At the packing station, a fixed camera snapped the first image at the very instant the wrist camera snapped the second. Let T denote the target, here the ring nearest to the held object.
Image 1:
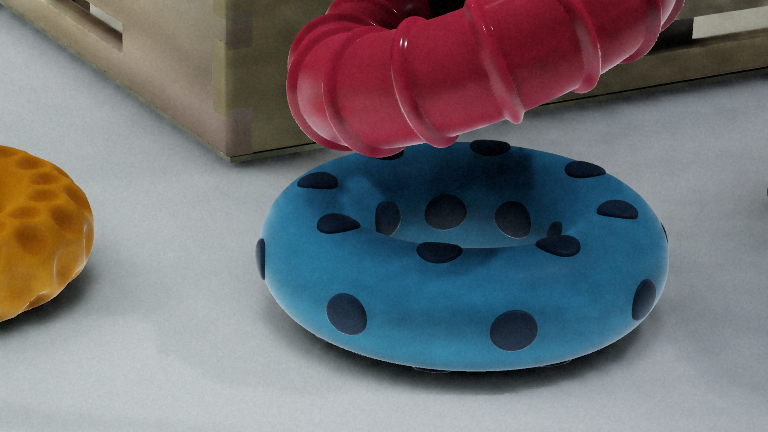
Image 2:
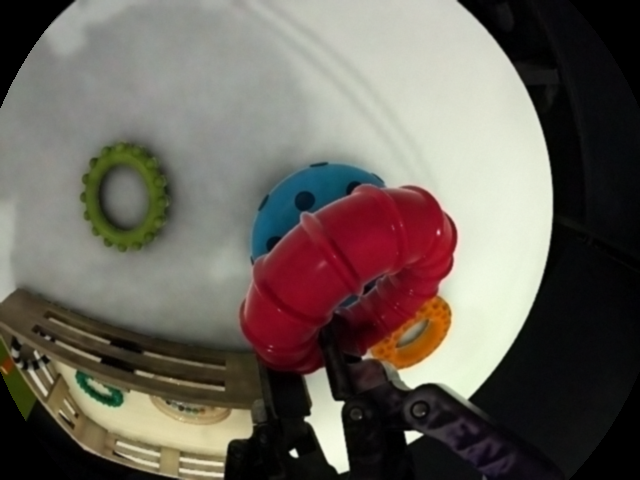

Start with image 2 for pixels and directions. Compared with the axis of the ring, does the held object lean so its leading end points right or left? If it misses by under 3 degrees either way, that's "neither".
Left

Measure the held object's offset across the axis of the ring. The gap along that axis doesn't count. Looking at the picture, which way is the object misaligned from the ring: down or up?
Up

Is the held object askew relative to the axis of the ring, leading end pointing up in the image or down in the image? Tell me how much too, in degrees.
Up, 19 degrees

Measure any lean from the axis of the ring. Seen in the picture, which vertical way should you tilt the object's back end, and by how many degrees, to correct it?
Up, 19°
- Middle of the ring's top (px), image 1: [467, 191]
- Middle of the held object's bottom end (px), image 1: [505, 84]
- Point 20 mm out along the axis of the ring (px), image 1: [470, 111]
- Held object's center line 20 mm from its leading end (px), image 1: [475, 6]
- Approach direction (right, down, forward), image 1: [-0.02, 0.93, 0.36]
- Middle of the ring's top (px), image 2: [339, 253]
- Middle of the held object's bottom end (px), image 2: [342, 270]
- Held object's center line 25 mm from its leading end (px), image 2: [373, 314]
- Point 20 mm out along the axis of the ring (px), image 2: [353, 270]
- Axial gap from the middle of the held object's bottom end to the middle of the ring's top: 26 mm
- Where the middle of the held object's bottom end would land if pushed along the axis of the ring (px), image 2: [326, 248]
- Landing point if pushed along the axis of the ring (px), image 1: [501, 188]

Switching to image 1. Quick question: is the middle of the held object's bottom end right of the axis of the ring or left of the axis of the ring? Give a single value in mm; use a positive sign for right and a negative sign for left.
8

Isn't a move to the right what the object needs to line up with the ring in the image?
No

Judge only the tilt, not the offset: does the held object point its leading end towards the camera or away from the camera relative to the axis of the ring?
Towards

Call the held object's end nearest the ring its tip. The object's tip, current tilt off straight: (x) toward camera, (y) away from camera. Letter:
x
